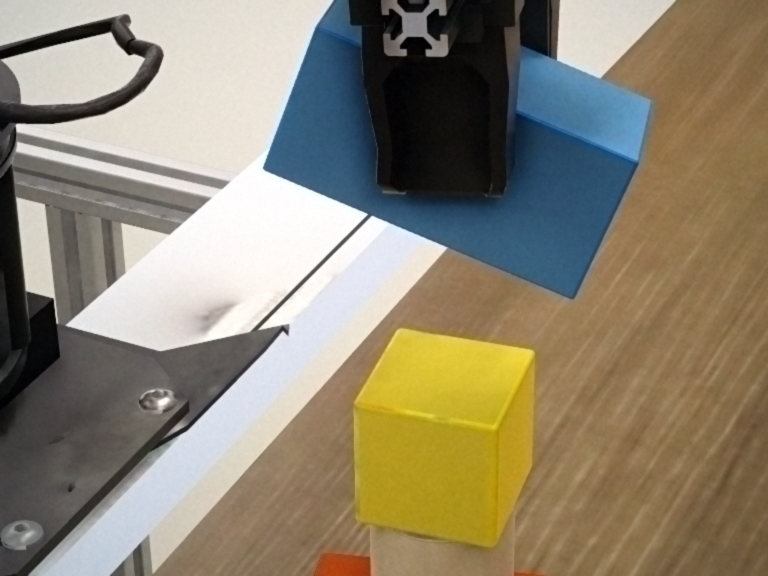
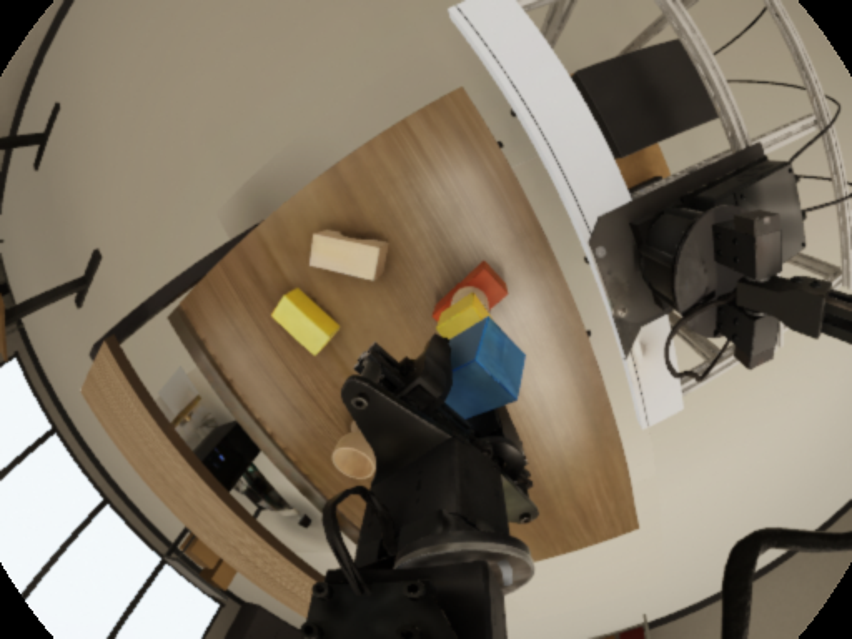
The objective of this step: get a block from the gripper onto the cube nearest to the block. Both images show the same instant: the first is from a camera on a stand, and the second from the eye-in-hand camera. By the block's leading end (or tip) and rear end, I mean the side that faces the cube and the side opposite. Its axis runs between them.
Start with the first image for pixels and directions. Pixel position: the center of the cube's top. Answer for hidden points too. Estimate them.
(446, 375)

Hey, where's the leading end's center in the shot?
(432, 202)

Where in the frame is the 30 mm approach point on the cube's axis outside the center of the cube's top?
(446, 243)

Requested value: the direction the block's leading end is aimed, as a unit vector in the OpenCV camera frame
[-0.34, 0.81, 0.48]

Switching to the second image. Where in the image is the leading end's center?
(465, 358)

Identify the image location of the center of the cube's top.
(466, 334)

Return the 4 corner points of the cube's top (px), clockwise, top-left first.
(434, 328), (471, 303), (497, 339), (460, 361)

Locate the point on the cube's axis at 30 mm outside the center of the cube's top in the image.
(463, 355)

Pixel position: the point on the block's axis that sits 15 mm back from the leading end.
(457, 378)

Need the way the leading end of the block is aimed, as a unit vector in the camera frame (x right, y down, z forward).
[0.33, -0.60, 0.73]

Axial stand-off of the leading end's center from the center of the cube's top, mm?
39 mm

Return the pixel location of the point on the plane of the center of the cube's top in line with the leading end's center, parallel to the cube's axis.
(468, 330)

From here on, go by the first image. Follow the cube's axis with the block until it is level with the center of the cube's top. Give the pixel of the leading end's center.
(432, 377)

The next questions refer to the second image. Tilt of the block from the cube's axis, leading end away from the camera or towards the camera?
towards

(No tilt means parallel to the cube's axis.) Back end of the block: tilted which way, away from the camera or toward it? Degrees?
Away from the camera, 18°

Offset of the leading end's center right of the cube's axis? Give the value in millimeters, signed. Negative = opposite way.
1

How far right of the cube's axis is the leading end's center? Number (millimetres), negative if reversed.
1

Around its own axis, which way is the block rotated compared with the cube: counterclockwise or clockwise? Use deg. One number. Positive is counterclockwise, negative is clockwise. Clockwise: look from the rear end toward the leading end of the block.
5

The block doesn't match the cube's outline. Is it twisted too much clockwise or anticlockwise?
anticlockwise

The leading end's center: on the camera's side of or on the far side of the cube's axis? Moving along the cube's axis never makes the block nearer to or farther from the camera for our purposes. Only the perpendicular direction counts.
camera's side

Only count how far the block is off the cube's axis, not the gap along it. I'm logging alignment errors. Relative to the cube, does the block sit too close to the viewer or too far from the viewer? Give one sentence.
It sits too close to the viewer.

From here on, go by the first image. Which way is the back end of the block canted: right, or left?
It's canted right.

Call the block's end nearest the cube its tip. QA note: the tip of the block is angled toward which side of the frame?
Left
